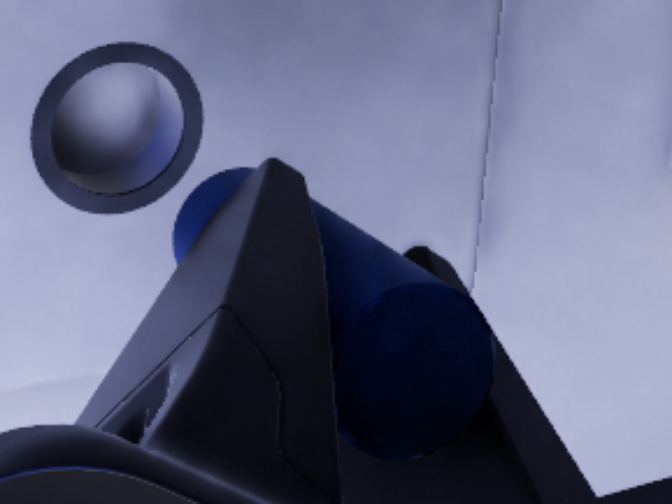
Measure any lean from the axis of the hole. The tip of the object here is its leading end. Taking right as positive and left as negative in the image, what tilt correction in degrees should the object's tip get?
-6°
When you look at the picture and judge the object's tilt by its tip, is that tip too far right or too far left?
The tip is too far right.
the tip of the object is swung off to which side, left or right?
right
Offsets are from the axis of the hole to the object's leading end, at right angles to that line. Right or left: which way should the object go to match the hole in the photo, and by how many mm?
Left, 7 mm
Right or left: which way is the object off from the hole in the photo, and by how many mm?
Right, 7 mm
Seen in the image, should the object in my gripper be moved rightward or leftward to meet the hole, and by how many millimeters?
Leftward, 7 mm
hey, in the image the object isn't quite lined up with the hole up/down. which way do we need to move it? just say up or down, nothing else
up
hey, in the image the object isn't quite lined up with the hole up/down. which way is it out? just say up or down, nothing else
down
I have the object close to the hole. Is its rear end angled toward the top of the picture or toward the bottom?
Top
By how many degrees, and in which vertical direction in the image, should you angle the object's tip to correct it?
8° up
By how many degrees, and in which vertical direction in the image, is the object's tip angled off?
8° down
